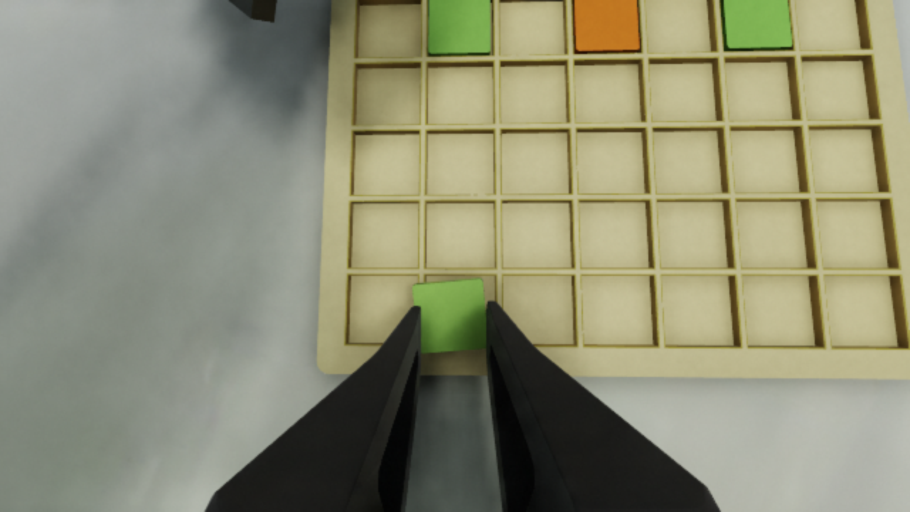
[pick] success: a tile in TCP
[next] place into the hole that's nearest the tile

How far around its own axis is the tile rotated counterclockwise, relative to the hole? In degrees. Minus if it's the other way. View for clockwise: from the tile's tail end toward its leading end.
5

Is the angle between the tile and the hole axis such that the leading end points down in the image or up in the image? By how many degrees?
Can't tell exactly from this view: probably between 34° up and 2° up. I'd look again from closer, or from another side.
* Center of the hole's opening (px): (460, 309)
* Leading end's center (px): (451, 314)
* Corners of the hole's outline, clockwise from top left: (424, 275), (495, 275), (496, 345), (424, 345)
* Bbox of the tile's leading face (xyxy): [413, 276, 488, 350]
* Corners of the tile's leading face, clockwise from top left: (413, 283), (482, 276), (488, 344), (420, 350)
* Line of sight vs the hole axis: 4°
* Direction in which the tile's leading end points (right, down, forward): [0.05, -0.09, 0.99]
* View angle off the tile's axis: 15°
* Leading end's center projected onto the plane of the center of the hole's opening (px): (451, 313)
